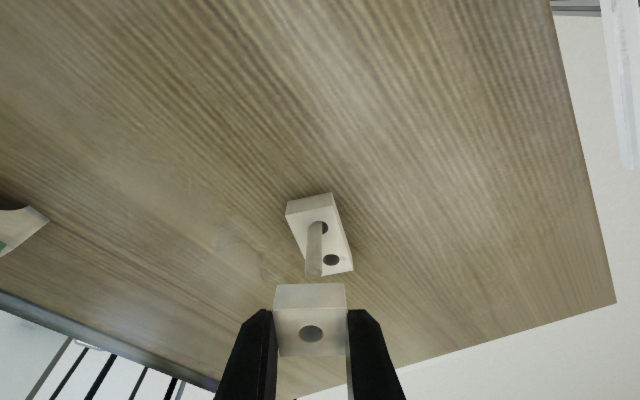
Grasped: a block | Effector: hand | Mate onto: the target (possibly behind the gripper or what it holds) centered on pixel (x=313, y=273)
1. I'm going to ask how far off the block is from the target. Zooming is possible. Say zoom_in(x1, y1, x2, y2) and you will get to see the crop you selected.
zoom_in(250, 230, 380, 360)
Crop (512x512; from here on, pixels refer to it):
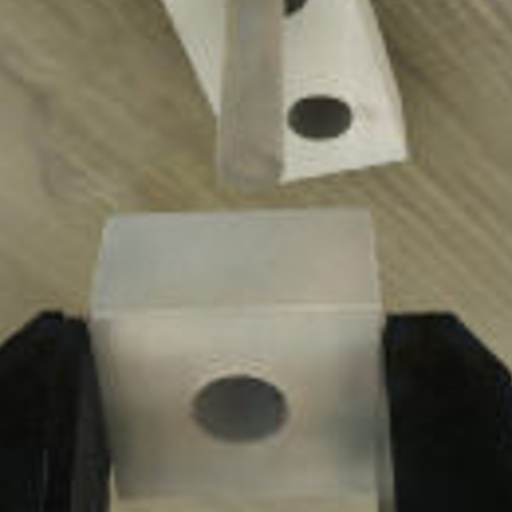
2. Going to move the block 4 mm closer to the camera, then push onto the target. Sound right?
Not yet. Swing the block's tail end 11 degrees farther from the camera, pivoting on its leading end. Then make that move, and push it straight on.
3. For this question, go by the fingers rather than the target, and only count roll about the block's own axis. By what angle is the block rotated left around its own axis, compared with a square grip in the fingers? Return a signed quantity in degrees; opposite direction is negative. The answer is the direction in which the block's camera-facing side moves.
1
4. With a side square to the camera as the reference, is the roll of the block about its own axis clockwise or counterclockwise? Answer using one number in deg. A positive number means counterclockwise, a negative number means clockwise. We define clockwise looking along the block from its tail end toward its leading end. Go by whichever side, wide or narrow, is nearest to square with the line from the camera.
4
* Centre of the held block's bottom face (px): (243, 301)
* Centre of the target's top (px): (249, 171)
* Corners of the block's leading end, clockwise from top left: (105, 211), (369, 203), (369, 382), (129, 390)
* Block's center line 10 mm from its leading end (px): (242, 371)
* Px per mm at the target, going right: 7.7
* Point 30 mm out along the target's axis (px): (242, 396)
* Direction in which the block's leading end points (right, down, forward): [-0.01, -0.42, 0.91]
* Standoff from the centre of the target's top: 16 mm
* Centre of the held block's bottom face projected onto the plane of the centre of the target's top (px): (247, 191)
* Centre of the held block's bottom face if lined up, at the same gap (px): (246, 282)
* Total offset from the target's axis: 4 mm
